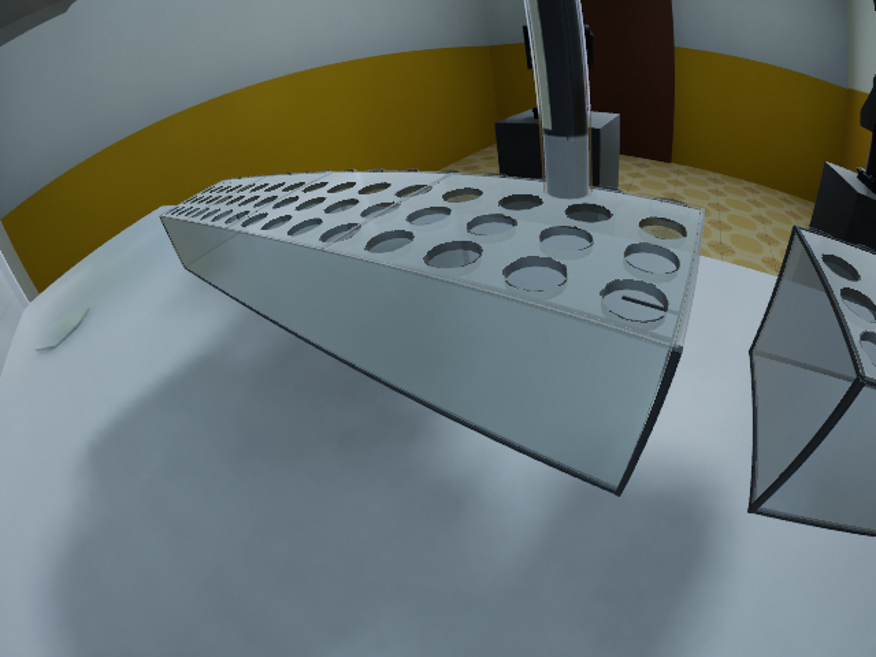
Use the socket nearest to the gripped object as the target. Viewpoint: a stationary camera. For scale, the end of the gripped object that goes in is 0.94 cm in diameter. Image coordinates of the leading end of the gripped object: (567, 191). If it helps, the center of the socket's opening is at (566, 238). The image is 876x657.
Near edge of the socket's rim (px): (565, 251)
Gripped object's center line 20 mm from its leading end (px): (562, 89)
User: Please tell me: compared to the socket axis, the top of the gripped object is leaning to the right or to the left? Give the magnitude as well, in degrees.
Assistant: 1° left
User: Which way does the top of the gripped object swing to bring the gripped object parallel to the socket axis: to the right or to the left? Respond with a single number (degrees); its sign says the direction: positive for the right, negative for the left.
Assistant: +1
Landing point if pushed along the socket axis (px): (567, 242)
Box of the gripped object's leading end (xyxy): [544, 184, 591, 200]
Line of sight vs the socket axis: 63°
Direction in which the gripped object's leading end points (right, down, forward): [0.17, 0.76, 0.63]
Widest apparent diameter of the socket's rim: 54 px
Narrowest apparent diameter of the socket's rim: 25 px
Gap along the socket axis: 11 mm
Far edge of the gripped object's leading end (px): (567, 183)
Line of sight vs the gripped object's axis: 70°
